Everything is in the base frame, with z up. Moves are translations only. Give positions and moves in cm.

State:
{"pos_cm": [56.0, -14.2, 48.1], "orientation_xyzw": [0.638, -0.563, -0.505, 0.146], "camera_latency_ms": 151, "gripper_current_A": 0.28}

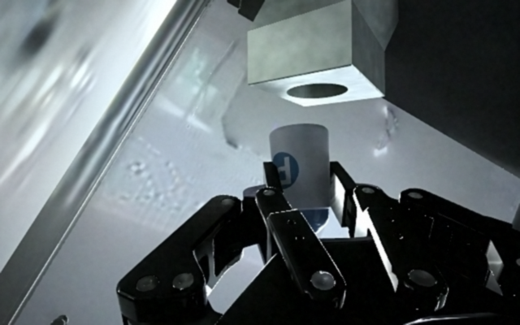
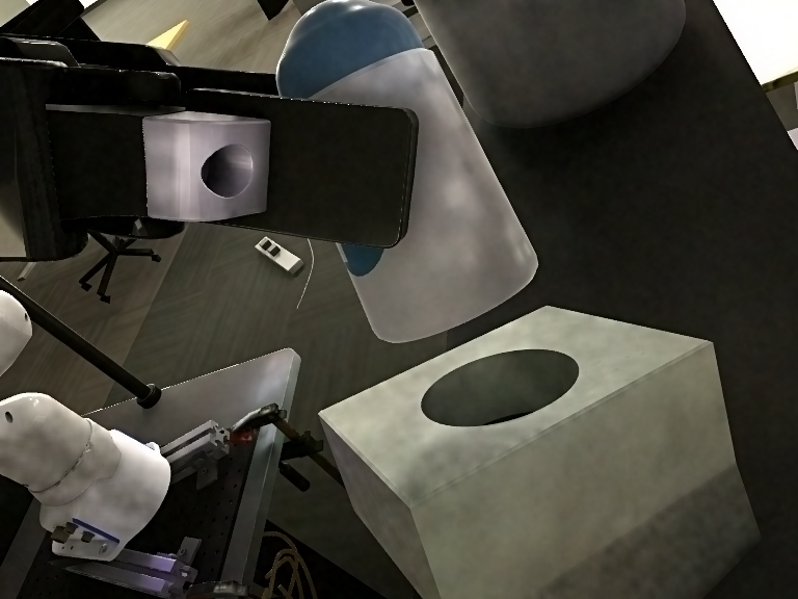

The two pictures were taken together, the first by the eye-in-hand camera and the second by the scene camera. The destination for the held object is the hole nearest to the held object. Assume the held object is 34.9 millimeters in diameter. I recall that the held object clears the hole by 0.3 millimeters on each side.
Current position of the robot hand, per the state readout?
[56.0, -14.2, 48.1]
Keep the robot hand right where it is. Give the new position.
[56.0, -14.2, 48.1]
